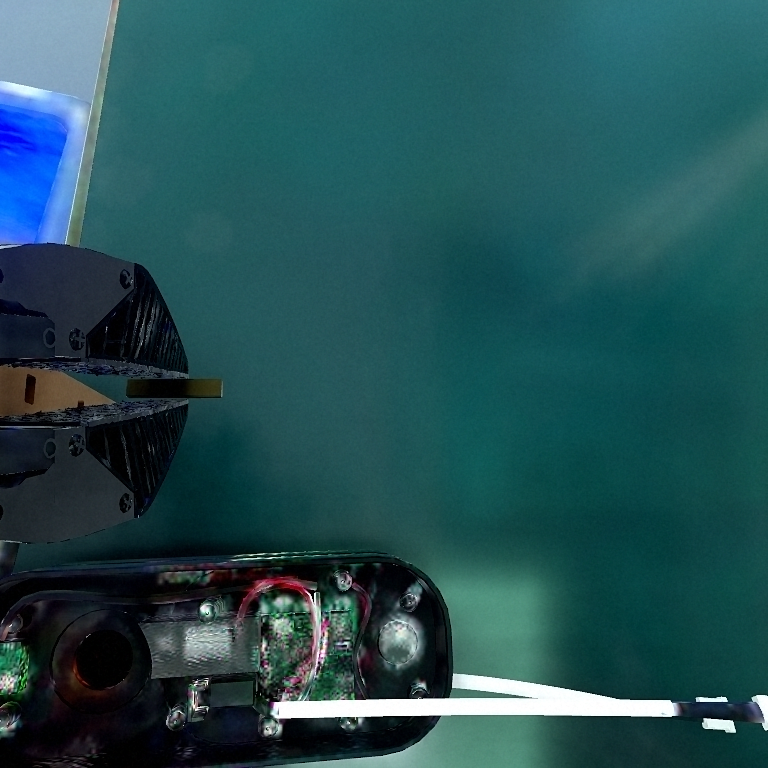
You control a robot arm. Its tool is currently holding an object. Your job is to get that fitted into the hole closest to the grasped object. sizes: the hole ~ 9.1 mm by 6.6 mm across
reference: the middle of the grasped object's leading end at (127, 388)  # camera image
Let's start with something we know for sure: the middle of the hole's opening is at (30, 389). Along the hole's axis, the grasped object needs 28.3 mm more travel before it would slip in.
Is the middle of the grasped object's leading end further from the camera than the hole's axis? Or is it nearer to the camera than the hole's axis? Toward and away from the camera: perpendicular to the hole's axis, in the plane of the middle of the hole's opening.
further

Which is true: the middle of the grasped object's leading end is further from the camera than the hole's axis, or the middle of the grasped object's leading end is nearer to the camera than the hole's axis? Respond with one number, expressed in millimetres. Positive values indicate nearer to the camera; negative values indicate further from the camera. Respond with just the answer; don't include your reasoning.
-3.3

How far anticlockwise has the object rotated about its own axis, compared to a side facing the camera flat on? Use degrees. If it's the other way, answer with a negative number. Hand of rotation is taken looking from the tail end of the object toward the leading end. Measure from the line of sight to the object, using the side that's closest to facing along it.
-11
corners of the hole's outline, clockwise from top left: (27, 373), (36, 377), (33, 405), (24, 401)
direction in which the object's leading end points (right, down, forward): [-0.99, 0.00, -0.14]
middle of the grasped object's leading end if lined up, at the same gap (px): (124, 389)
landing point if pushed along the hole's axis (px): (34, 388)
